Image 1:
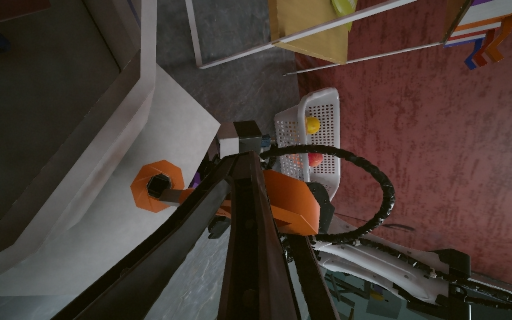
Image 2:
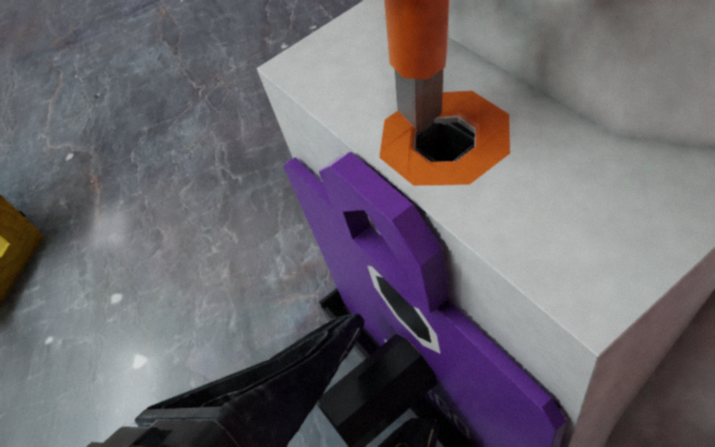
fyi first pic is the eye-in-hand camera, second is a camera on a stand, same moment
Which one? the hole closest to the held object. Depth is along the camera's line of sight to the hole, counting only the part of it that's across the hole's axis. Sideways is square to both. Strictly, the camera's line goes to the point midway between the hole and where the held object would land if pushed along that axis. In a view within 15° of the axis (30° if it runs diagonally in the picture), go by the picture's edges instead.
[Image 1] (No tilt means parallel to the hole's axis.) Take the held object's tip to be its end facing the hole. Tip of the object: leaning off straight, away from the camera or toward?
Toward
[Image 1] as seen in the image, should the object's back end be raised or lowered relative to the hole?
it should be lowered.
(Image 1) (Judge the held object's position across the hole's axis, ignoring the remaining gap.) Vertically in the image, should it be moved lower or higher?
Higher
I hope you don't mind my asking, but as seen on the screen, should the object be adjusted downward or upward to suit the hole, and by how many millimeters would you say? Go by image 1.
Upward, 5.1 mm
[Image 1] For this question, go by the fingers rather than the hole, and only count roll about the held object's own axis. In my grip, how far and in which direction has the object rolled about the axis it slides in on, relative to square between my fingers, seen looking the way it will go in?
6.4° counterclockwise
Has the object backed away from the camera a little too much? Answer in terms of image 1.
Yes
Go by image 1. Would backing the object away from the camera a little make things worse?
Yes
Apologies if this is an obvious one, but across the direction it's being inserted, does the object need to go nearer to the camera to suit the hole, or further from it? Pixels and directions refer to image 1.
nearer
